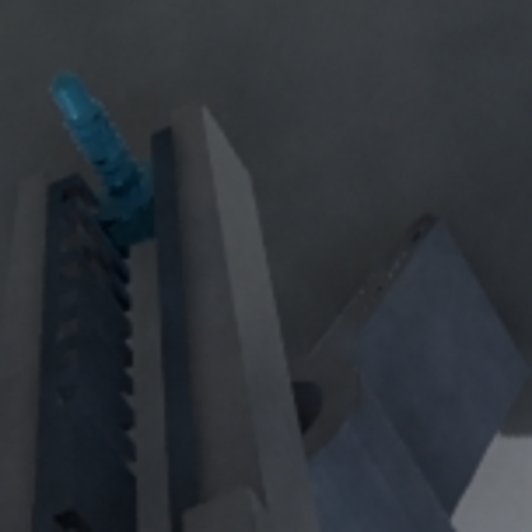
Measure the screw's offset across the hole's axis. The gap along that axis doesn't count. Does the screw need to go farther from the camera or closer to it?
Closer to the camera, by 5.4 mm.
